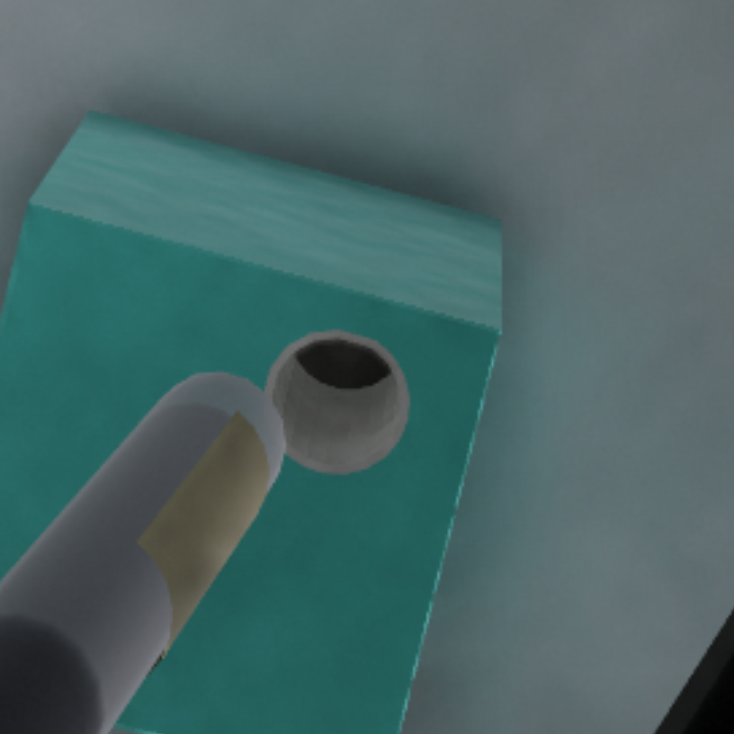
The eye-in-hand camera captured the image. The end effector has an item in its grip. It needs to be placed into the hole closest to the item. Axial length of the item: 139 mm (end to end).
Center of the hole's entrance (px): [335, 400]
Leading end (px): [225, 430]
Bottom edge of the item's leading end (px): [224, 493]
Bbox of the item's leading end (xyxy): [163, 367, 287, 493]
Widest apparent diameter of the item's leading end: 129 px
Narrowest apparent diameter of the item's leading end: 120 px
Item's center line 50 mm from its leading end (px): [63, 641]
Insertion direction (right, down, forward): [0.13, -0.05, 0.99]
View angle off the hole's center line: 16 degrees
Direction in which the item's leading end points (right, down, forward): [0.23, -0.01, 0.97]
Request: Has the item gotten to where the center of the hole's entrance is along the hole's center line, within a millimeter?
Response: No
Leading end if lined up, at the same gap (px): [307, 553]
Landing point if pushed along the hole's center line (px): [264, 296]
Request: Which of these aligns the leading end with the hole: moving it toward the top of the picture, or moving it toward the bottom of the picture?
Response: Down
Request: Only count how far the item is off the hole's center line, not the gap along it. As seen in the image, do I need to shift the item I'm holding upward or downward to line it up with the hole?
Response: downward
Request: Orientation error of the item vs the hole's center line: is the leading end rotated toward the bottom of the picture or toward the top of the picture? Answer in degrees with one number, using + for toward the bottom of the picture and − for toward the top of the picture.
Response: +2
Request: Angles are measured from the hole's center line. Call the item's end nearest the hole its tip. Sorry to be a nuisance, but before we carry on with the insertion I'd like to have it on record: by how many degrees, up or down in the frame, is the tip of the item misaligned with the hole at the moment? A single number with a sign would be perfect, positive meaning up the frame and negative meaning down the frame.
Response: -2°
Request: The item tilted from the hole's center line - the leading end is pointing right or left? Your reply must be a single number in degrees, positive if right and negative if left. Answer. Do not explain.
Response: +6
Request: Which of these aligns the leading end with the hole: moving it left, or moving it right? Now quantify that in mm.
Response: Right, 5.9 mm
